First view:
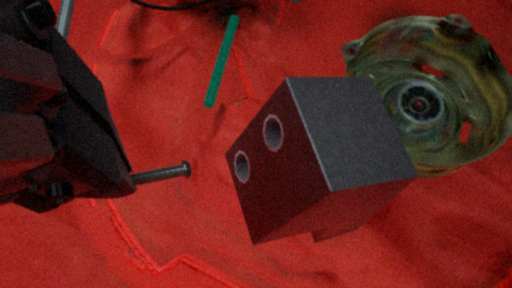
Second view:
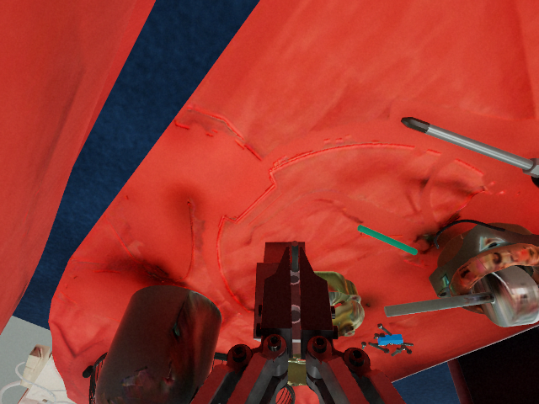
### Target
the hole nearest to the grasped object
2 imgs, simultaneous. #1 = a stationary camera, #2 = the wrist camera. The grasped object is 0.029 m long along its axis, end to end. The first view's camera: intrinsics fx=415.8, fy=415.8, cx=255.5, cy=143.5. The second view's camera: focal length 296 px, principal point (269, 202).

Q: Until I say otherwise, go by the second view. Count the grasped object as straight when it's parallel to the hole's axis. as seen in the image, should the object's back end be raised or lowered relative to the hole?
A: it should be lowered.

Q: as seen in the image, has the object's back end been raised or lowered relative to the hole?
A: it's been raised.

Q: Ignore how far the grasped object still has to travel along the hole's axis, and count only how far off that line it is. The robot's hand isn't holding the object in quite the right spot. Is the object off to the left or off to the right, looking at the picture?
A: It's off to the right.

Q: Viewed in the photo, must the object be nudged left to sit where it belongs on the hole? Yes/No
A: Yes
